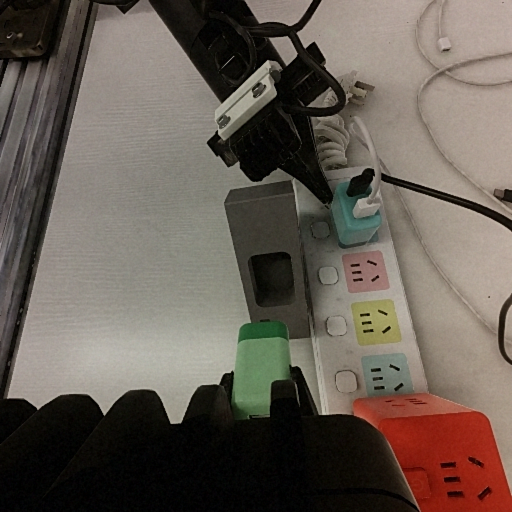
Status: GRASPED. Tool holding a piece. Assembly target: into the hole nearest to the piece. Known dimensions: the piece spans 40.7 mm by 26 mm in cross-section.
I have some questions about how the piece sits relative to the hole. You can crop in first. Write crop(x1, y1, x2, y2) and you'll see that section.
crop(100, 200, 360, 460)
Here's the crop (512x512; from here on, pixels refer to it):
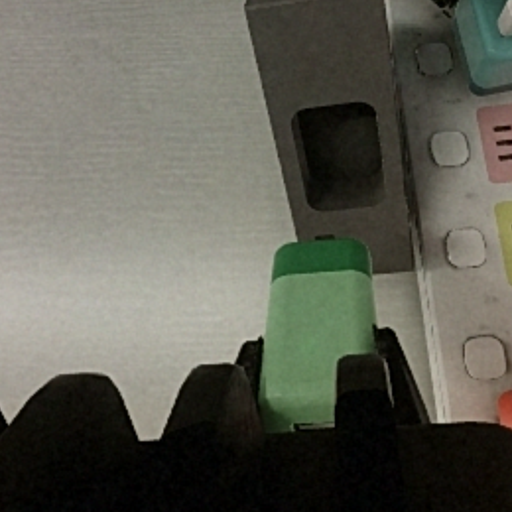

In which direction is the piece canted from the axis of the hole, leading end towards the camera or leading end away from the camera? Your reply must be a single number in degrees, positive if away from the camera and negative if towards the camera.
-0.5

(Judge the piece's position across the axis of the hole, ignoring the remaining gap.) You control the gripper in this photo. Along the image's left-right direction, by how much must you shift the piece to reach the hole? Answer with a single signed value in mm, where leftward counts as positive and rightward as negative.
-4 mm

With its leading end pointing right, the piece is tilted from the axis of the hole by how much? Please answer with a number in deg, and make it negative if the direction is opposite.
-0.8

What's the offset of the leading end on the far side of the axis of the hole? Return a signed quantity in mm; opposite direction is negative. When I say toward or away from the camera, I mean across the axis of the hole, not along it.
9

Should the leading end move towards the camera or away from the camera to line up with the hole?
towards

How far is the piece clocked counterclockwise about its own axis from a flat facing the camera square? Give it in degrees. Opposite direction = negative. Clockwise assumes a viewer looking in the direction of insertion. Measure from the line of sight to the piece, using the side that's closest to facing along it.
5.8
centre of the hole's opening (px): [340, 159]
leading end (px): [327, 252]
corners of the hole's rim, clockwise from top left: [287, 110], [374, 99], [388, 204], [309, 213]
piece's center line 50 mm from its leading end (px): [328, 405]
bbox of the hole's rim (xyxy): [287, 99, 388, 213]
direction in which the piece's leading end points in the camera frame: [0.03, -0.48, 0.88]
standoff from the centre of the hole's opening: 38 mm
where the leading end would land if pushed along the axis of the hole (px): [328, 181]
